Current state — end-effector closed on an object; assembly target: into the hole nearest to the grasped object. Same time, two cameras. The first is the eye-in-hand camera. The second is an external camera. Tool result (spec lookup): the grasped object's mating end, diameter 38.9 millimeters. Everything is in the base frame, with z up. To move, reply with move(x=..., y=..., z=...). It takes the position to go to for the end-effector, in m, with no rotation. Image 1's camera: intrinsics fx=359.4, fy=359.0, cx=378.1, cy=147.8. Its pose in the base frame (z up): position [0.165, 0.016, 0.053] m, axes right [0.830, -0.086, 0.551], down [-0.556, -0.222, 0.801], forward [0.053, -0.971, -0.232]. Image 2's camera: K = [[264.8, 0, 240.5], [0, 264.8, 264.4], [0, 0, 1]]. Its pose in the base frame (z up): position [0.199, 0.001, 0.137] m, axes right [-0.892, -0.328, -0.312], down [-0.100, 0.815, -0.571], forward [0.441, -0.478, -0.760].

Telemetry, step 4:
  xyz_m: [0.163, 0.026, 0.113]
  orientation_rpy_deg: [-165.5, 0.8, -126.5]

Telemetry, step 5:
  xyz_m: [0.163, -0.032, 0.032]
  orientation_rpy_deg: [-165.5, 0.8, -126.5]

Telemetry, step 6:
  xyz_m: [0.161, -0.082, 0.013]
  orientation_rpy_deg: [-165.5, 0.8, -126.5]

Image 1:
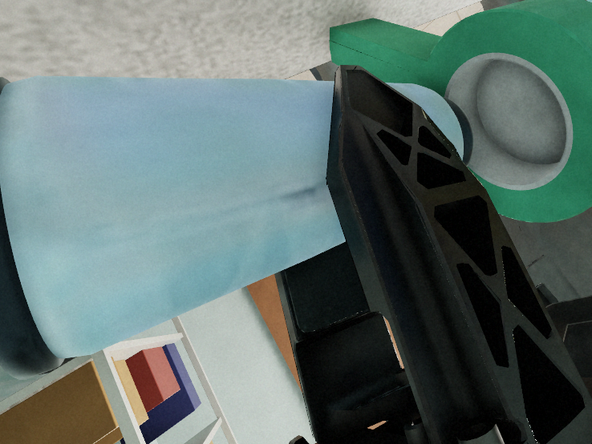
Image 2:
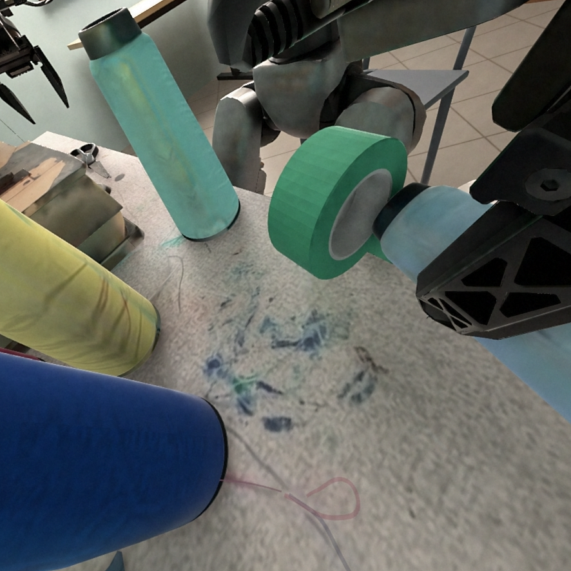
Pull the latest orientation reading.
[-165.5, 0.8, -126.5]
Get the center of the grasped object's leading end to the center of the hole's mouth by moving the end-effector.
move(x=0.173, y=-0.067, z=0.022)
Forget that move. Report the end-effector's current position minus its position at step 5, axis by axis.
[-0.002, -0.050, -0.019]
